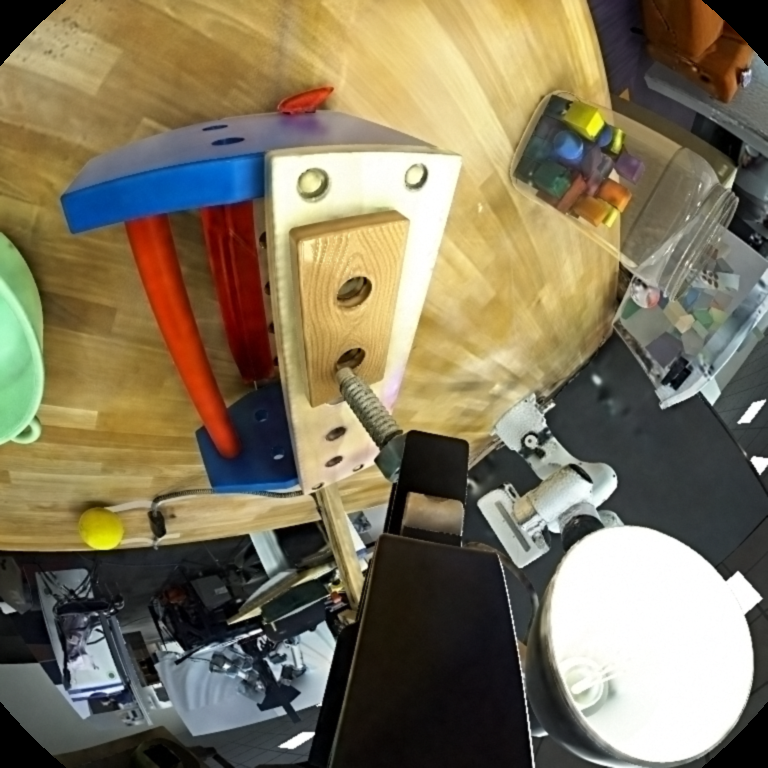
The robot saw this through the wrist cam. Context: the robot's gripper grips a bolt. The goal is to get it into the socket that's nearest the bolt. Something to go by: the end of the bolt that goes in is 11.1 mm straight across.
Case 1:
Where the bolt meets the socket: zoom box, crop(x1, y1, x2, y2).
crop(260, 310, 400, 450)
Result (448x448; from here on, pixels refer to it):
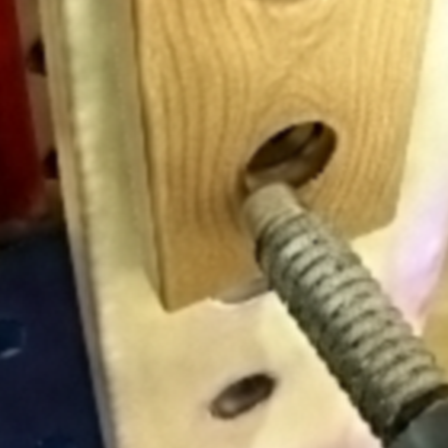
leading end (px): [265, 202]
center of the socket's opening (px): [291, 160]
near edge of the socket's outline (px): [275, 135]
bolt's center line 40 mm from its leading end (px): [429, 431]
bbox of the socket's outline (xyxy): [245, 123, 335, 196]
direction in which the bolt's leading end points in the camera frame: [-0.53, -0.68, 0.50]
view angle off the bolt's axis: 54.1 deg
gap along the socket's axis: 3 mm
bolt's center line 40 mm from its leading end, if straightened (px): [420, 442]
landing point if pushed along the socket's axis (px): [255, 186]
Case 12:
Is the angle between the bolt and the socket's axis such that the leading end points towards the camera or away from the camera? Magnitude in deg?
away, 2.0 deg
